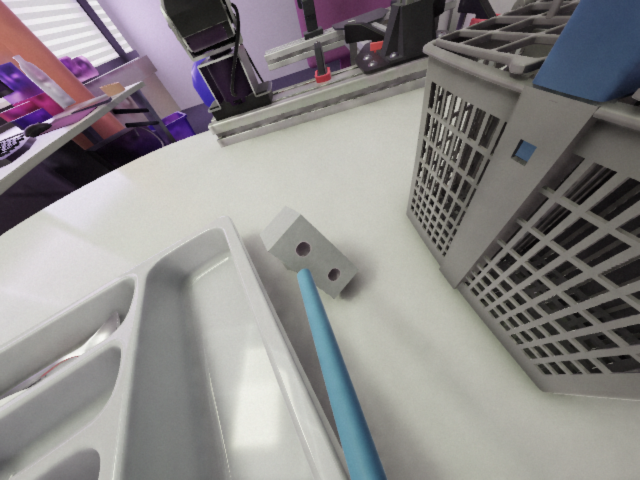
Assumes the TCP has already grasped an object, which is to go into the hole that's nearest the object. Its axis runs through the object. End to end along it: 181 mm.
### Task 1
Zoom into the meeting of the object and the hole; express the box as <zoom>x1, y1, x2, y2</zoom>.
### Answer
<zoom>250, 210, 350, 310</zoom>
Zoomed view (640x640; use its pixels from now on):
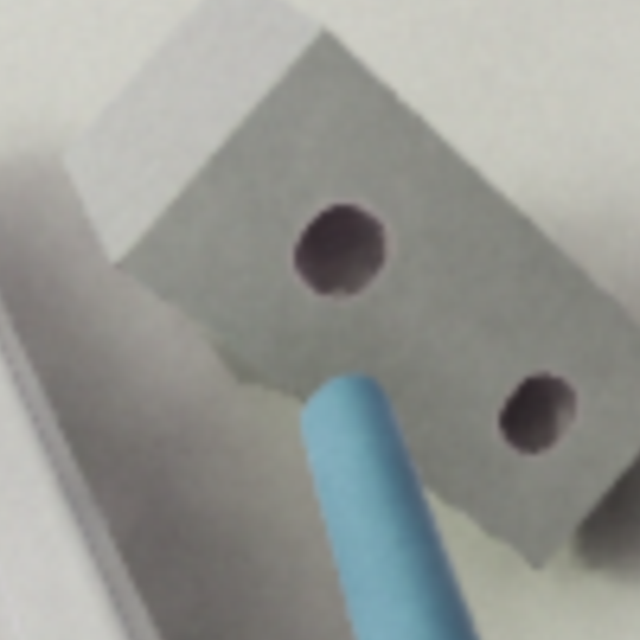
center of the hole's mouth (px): [342, 251]
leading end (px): [344, 410]
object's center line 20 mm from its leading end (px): [394, 565]
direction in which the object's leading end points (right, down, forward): [-0.25, -0.39, 0.89]
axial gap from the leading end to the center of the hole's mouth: 15 mm
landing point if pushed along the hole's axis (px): [292, 339]
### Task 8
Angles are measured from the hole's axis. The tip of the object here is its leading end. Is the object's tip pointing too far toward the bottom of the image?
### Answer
No
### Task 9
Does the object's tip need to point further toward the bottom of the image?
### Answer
Yes
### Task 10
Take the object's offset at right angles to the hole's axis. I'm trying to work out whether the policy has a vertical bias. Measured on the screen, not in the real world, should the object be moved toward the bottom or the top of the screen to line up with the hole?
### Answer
Top
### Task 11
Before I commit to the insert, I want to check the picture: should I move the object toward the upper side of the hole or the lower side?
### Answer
Move it toward the upper side in the picture.
